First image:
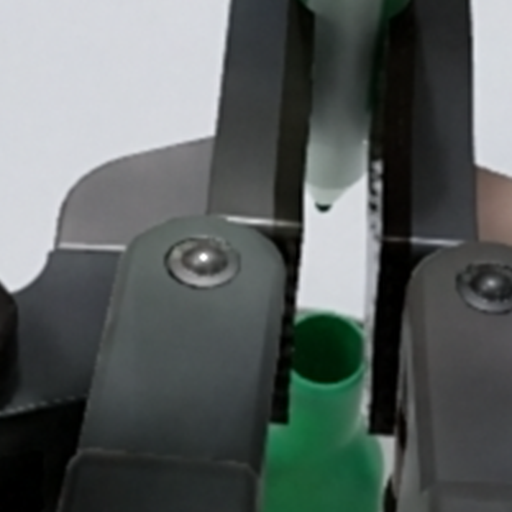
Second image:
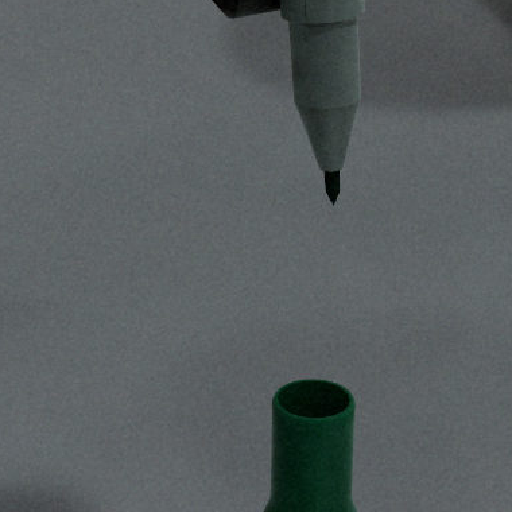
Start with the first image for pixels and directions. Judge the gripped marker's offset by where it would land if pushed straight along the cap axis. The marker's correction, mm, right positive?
2.3 mm
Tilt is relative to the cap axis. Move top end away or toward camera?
away
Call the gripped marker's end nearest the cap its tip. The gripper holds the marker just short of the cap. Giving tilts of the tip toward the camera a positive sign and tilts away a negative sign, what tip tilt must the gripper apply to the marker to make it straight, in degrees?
+10°
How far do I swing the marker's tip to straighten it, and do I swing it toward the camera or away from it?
10°, toward the camera
